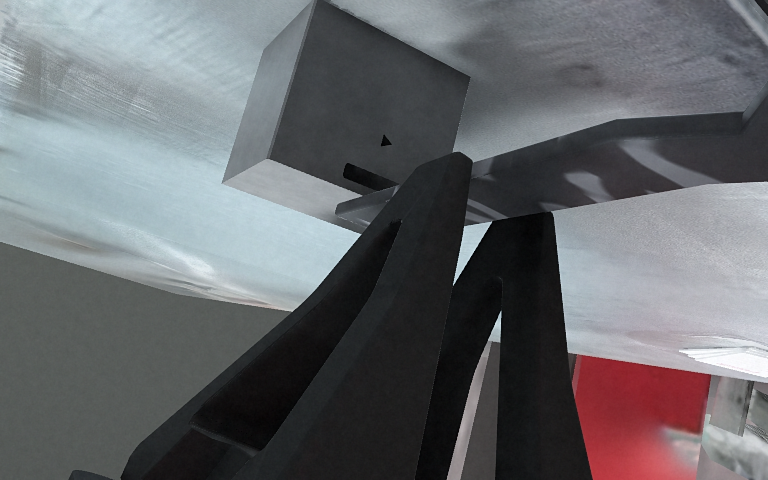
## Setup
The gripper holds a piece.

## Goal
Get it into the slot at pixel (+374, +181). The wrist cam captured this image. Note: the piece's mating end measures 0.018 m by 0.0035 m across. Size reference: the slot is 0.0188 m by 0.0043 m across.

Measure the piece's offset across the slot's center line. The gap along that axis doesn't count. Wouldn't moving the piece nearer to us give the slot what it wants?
No

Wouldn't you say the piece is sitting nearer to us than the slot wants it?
Yes

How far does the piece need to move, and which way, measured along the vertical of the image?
9.4 mm toward the top

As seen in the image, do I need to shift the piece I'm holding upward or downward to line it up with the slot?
upward

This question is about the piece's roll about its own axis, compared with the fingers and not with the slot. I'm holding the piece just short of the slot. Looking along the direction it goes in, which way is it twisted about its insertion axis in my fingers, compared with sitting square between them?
Counterclockwise

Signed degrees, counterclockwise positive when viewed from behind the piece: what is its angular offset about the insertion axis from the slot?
-2
